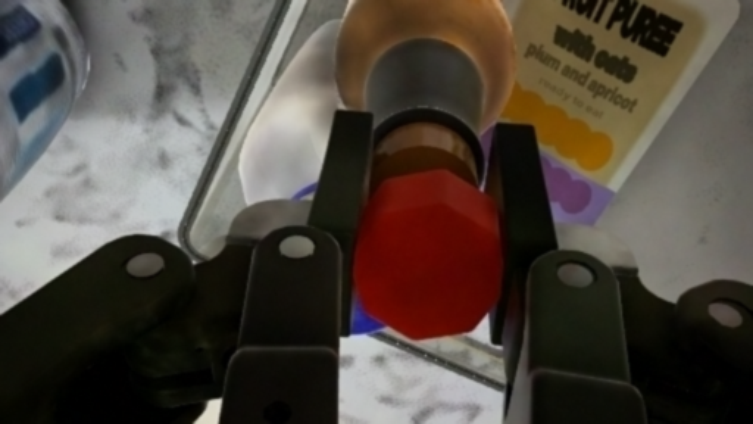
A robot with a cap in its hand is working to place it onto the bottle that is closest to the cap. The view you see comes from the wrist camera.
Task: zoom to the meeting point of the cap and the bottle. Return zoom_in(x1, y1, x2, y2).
zoom_in(330, 120, 560, 350)
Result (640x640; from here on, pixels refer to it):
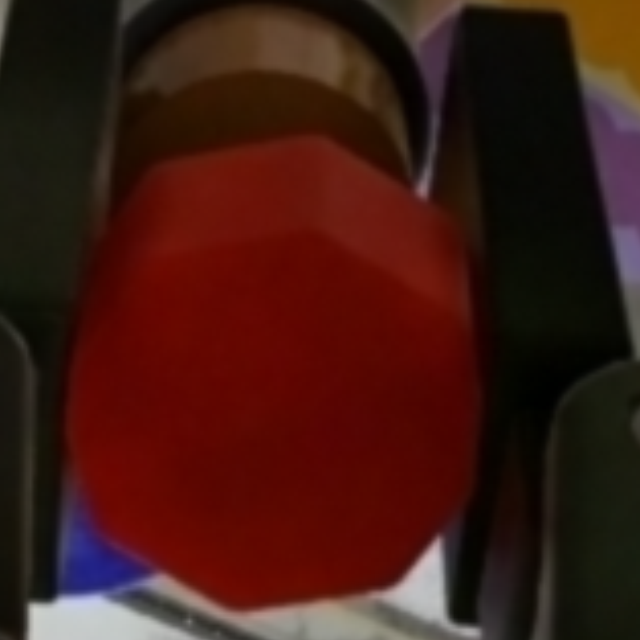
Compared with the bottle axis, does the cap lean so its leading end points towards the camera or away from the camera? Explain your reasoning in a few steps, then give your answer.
If it were straight, the cap would be seen about 30° from end-on
It's seen about 26° from end-on
Its back end leans 30 - 26 = 4° towards the camera, so its leading end points away from the camera
Final answer: away
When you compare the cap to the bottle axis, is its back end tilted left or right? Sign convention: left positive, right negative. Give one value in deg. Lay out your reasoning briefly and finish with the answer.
Leading end at (276, 325)
10 mm back along its center line: (275, 404)
If it were straight, that would be at (280, 416)
The difference has a component of 4.0 px left
At about 18.06 px/mm, that's 4.0 / 18.06 = 0.2 mm
Its back end leans asin(0.2 / 10) = 1° that way, so its leading end points right
Final answer: 1
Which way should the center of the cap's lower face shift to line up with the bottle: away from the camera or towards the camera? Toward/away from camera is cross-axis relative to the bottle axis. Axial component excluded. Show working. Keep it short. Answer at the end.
Leading end at (276, 325), bottle at (258, 212)
Gap along the axis ≈ 13.3 mm
Pushed straight on, it lands at (272, 221)
Its miss has a component of 8.6 px away from the camera
Scale that way ≈ 13.74 px/mm
Offset = 8.6 / 13.74 = 0.6 mm
Final answer: towards
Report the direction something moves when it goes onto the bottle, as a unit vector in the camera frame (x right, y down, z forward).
[0.04, -0.48, 0.88]
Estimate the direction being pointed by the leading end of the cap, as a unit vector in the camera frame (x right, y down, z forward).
[0.07, -0.41, 0.91]
